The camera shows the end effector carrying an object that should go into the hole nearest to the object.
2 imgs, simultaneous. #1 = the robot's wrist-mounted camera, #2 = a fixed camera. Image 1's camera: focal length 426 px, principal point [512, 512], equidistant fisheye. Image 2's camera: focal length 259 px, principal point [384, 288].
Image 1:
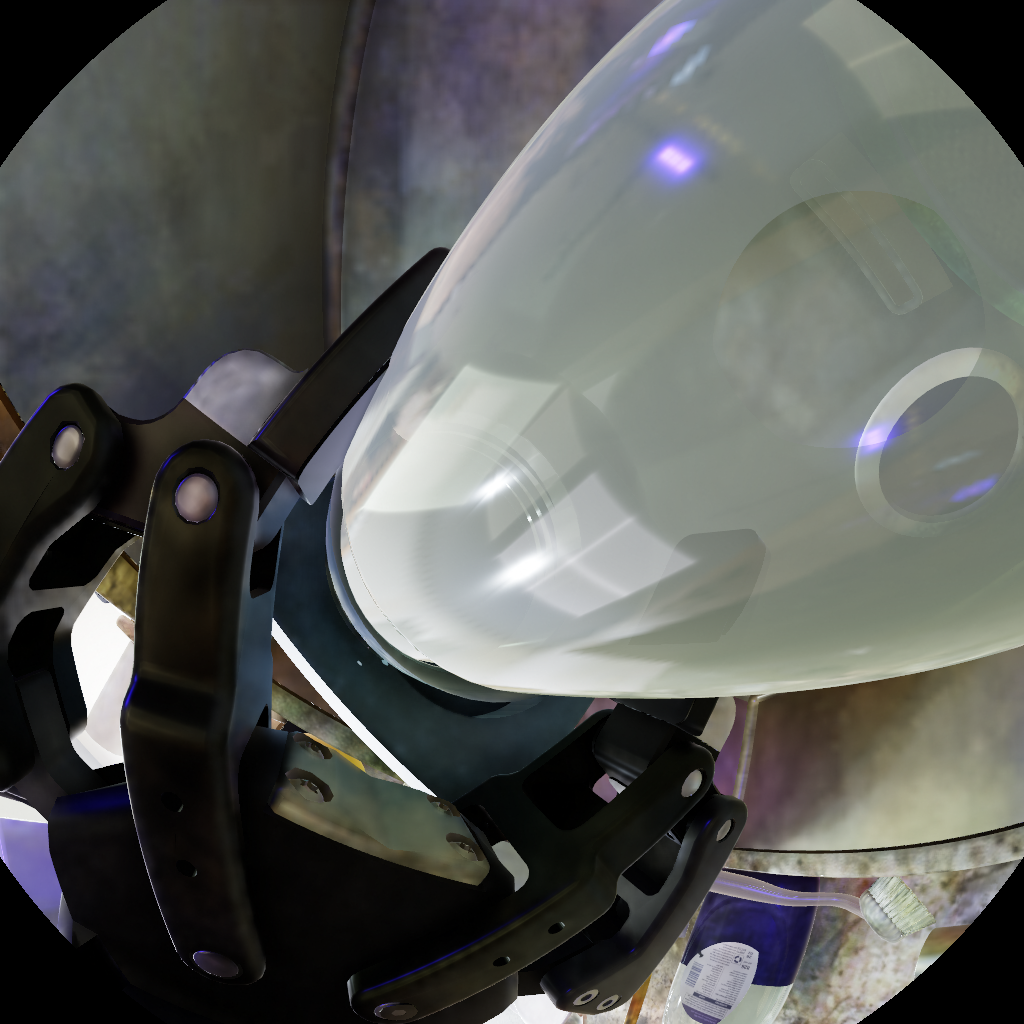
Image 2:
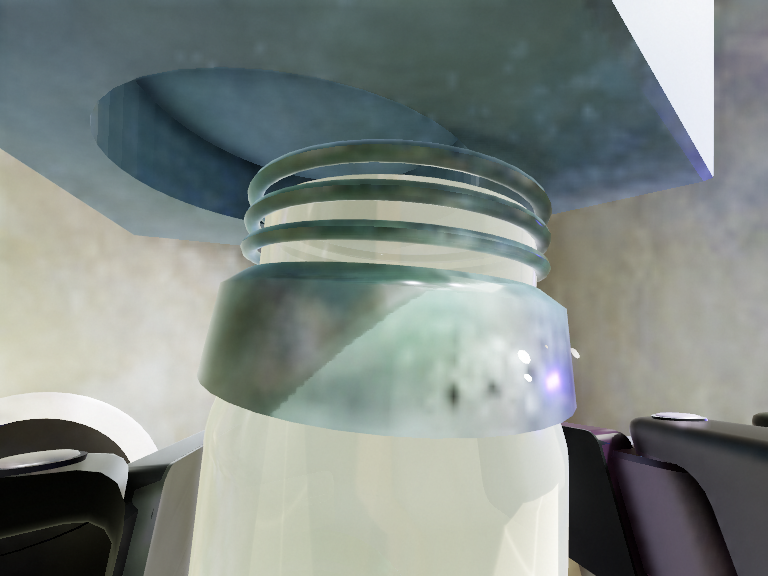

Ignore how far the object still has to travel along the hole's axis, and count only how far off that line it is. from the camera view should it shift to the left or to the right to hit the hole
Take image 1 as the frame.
to the right
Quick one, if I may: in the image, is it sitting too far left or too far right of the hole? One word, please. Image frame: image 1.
left
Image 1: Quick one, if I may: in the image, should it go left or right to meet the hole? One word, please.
right
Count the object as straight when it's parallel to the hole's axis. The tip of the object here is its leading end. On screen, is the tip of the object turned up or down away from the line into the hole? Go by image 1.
up
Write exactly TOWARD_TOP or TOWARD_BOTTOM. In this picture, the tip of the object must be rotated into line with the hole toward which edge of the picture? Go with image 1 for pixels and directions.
TOWARD_BOTTOM
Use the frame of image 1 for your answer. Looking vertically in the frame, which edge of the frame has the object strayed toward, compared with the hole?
The top edge
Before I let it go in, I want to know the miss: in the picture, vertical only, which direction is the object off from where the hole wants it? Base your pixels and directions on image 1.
Up
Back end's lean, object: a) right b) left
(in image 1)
a
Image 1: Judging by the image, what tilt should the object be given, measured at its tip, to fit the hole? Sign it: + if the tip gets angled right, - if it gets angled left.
2.5°
